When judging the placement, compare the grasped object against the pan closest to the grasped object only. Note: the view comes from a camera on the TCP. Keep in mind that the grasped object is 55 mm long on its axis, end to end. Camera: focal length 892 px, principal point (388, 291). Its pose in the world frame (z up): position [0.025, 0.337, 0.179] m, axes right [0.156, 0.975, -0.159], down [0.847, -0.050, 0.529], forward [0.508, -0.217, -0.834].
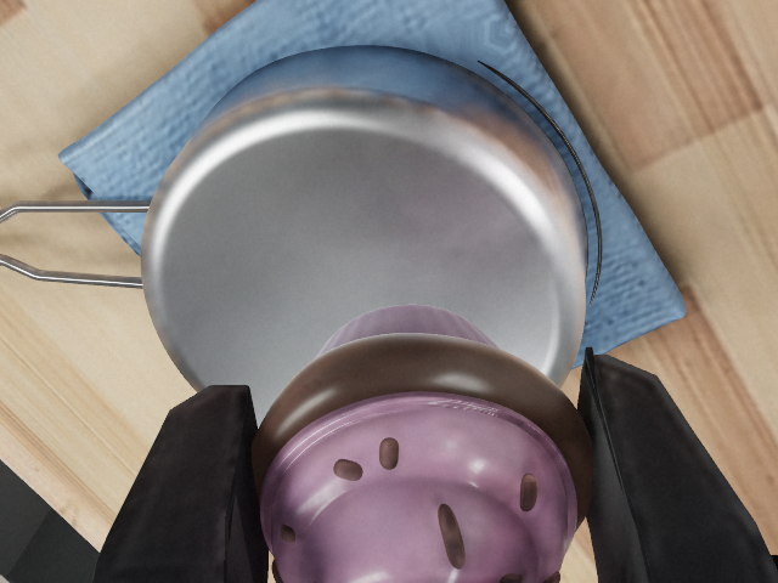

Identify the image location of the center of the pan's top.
(350, 315)
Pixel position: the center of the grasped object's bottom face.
(405, 371)
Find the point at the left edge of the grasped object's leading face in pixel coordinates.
(316, 357)
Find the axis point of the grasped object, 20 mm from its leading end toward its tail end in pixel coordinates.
(414, 457)
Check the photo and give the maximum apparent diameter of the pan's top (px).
435
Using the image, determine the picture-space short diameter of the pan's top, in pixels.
352
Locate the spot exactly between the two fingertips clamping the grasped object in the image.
(413, 422)
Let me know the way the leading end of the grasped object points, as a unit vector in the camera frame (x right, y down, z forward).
[-0.05, -0.57, 0.82]
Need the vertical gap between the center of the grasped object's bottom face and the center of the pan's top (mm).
23.1
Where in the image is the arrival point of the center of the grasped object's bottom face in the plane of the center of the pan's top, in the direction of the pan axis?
(422, 298)
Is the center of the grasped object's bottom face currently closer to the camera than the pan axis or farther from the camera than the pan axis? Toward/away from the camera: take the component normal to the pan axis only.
closer
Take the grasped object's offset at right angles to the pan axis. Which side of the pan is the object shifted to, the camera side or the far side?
The camera side, 8.7 mm.
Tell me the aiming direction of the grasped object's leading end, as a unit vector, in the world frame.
[-0.08, -0.20, -0.98]
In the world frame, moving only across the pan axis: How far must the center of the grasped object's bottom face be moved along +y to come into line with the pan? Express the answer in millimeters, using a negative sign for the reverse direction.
-14.9
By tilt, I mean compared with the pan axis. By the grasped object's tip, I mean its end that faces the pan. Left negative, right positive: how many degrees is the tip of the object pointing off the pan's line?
-12.4°
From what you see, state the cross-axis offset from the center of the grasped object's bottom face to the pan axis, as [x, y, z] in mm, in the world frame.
[3.2, -14.9, 0.0]
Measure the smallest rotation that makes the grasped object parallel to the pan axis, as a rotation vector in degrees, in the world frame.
[11, -5, 0]
